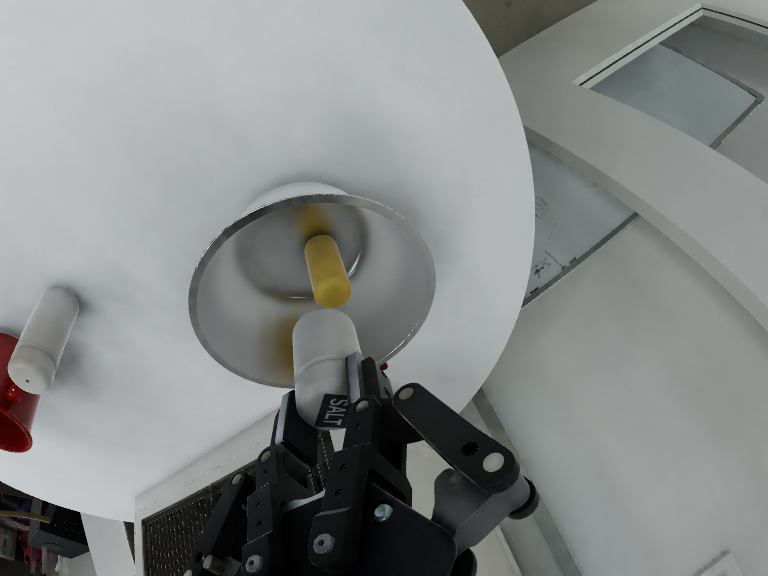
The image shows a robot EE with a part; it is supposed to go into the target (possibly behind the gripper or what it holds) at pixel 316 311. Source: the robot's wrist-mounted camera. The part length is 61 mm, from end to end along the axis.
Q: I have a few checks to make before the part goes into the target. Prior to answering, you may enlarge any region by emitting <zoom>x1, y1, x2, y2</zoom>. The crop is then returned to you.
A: <zoom>100, 70, 570, 540</zoom>
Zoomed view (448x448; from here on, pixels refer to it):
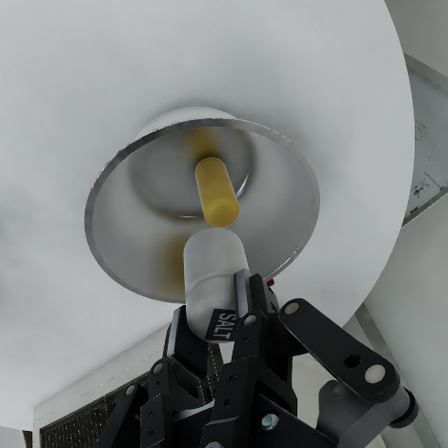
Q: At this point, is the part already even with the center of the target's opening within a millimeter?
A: no
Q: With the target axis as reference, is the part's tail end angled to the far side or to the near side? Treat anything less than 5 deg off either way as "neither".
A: near side
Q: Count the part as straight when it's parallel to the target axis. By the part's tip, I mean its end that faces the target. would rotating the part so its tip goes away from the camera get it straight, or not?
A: no
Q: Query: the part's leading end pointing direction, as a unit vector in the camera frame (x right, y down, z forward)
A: [-0.21, -0.53, 0.82]
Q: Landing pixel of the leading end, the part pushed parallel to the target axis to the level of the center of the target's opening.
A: [210, 237]
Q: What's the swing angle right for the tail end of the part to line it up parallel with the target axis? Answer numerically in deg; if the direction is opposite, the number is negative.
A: 4
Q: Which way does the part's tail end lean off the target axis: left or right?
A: left
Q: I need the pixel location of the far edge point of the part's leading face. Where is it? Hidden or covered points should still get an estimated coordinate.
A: [218, 271]
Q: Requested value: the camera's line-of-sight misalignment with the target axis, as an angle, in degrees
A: 43
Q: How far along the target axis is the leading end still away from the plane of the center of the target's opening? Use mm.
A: 11.6 mm
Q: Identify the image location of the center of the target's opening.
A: [206, 230]
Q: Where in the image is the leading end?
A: [213, 250]
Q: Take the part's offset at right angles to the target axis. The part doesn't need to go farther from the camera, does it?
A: No, it doesn't.
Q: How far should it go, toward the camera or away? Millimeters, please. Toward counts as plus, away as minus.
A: +7.0 mm
